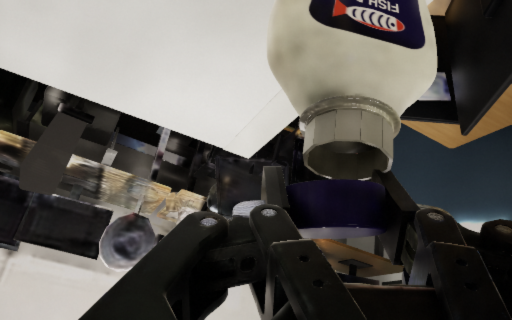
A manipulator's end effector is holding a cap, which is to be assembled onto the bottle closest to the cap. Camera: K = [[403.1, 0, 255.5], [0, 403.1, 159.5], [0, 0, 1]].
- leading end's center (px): (330, 190)
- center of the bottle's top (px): (346, 162)
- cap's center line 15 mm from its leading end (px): (331, 228)
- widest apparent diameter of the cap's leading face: 106 px
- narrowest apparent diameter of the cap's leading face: 22 px
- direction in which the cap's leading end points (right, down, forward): [0.02, -0.96, 0.29]
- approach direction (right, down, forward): [0.15, -0.88, 0.46]
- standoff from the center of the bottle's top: 11.5 mm
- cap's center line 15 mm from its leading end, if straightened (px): (327, 226)
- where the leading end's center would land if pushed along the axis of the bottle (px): (332, 164)

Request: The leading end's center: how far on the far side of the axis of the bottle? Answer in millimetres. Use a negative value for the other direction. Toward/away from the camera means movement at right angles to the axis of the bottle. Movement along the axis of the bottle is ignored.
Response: 2.8

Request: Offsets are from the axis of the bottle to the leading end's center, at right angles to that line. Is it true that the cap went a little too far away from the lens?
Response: Yes

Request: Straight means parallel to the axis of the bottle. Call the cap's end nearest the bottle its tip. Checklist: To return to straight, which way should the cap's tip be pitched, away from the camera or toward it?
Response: The tip should be pitched 12° away from the camera.

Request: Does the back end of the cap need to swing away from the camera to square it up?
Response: No

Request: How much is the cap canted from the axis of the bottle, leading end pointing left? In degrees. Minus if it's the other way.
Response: 6
